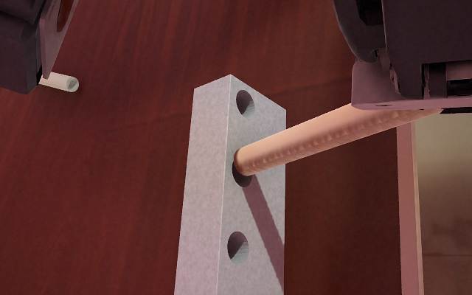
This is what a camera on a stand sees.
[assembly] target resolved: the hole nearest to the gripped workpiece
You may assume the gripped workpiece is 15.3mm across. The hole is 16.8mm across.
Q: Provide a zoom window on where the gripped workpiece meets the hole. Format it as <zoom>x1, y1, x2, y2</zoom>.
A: <zoom>210, 120, 330, 240</zoom>
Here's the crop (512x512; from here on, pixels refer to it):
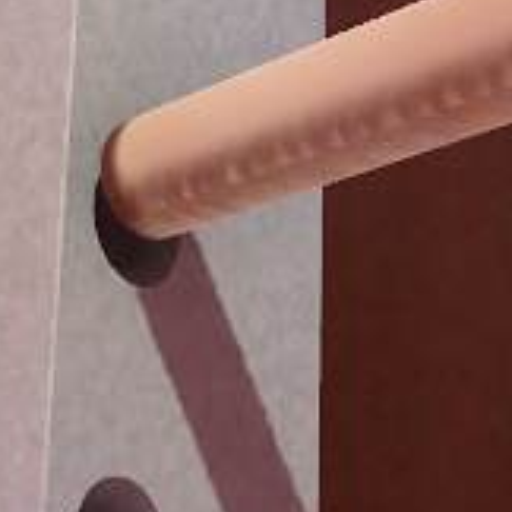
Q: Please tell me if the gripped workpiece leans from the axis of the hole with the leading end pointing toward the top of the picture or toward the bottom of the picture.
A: down
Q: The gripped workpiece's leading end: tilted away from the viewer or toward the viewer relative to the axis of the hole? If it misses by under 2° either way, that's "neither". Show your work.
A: Leading end at (148, 178)
50 mm back along its center line: (450, 67)
If it were straight, that would be at (501, 93)
The difference has a component of 36.3 px toward the viewer
At about 4.41 px/mm, that's 36.3 / 4.41 = 8.2 mm
Its tail end leans asin(8.2 / 50) = 9° that way, so its leading end points away from the viewer
=> away
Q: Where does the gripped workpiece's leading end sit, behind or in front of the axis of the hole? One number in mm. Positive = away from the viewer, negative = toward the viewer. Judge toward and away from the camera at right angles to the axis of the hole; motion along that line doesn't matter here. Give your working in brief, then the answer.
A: Leading end at (148, 178), hole at (137, 221)
Gap along the axis ≈ 2.6 mm
Pushed straight in, it lands at (132, 182)
Its miss has a component of 3.6 px away from the viewer
Scale that way ≈ 4.92 px/mm
Offset = 3.6 / 4.92 = 0.7 mm
=> 0.7
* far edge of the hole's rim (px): (177, 211)
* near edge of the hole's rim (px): (95, 231)
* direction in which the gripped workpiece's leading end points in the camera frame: [-0.63, 0.26, 0.73]
